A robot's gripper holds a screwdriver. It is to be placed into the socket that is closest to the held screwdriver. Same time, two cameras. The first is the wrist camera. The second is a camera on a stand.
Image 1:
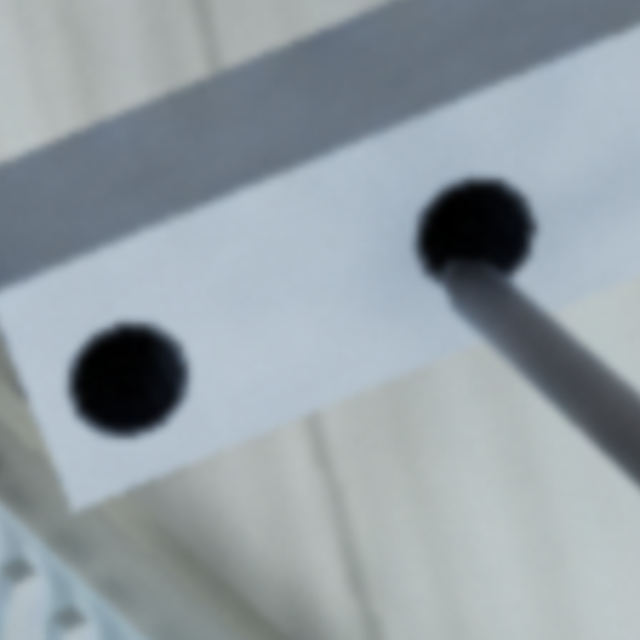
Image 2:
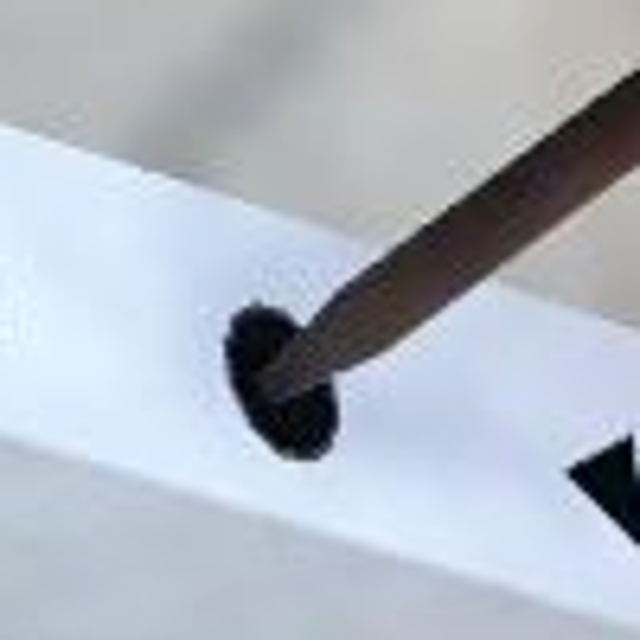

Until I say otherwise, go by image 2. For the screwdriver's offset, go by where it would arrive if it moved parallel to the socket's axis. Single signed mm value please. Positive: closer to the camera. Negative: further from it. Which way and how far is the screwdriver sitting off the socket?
3.4
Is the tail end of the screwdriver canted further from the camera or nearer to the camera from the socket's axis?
Further
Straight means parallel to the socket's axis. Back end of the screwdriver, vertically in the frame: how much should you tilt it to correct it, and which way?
10°, down
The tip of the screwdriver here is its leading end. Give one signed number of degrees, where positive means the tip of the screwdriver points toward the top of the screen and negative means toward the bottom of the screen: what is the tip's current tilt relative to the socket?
-10
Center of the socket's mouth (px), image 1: (475, 235)
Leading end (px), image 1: (451, 268)
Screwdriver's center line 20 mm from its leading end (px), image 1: (509, 321)
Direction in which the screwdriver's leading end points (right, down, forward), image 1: [-0.10, -0.07, 0.99]
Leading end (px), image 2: (259, 397)
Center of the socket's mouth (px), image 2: (282, 382)
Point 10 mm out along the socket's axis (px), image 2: (403, 325)
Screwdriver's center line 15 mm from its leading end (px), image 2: (434, 267)
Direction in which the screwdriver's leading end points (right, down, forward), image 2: [-0.69, 0.51, 0.51]
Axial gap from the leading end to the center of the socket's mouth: 0.4 mm
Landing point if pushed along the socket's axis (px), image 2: (254, 399)
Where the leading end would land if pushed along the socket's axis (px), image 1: (450, 266)
